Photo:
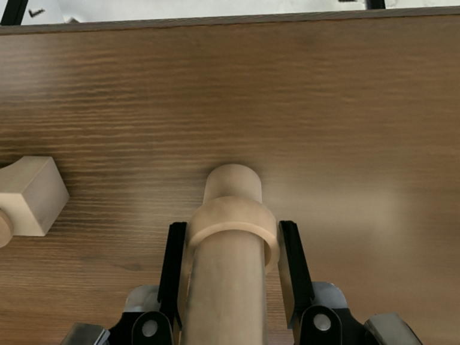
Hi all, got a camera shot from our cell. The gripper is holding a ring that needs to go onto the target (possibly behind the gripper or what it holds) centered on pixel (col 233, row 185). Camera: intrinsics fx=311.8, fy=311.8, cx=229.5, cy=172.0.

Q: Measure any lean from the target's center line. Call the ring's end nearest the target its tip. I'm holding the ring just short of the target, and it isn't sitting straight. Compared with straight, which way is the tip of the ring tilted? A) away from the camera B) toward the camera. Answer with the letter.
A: A

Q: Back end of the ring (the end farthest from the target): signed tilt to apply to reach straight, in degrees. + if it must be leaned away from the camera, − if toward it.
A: 2°

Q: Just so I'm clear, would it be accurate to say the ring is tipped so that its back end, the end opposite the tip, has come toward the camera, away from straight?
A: Yes

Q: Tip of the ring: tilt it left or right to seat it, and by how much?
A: Right by 4°
